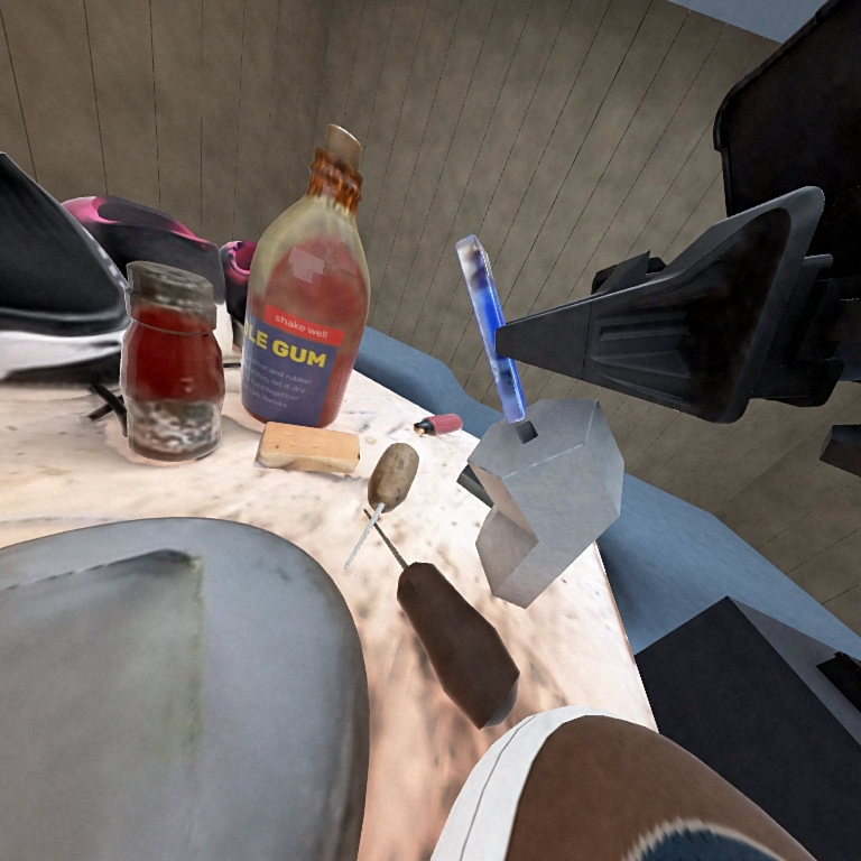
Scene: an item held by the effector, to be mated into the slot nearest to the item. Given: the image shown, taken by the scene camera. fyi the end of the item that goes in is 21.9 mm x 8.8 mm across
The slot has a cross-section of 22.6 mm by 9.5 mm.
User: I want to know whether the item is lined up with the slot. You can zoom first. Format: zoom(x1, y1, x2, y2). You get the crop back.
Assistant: zoom(320, 200, 600, 480)
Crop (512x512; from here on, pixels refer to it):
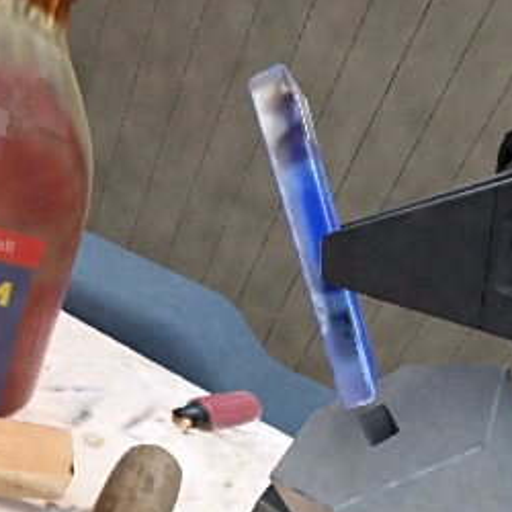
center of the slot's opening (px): (376, 424)
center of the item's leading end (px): (361, 394)
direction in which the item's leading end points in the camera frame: [0.36, 0.88, 0.32]
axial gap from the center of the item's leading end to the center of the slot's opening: 8.5 mm
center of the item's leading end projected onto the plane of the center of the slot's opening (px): (374, 417)
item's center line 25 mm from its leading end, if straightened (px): (321, 320)
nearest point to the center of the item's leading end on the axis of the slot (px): (363, 400)

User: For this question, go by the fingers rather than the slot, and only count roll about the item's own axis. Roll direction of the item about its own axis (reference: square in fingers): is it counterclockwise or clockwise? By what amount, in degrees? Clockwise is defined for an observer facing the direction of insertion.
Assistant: 11.8° clockwise

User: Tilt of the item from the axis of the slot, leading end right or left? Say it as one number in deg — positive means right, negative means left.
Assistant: -11.6

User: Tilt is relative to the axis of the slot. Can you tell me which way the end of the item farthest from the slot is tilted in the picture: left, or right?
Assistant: Right

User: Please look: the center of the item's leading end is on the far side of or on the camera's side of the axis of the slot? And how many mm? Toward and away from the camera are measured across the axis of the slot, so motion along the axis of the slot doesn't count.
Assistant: 4.5 mm to the far side

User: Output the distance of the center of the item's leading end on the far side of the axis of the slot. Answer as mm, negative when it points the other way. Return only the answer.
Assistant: 4.5

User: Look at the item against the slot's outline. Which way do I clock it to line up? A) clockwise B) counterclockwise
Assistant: B

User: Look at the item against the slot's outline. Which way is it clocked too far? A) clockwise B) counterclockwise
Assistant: A
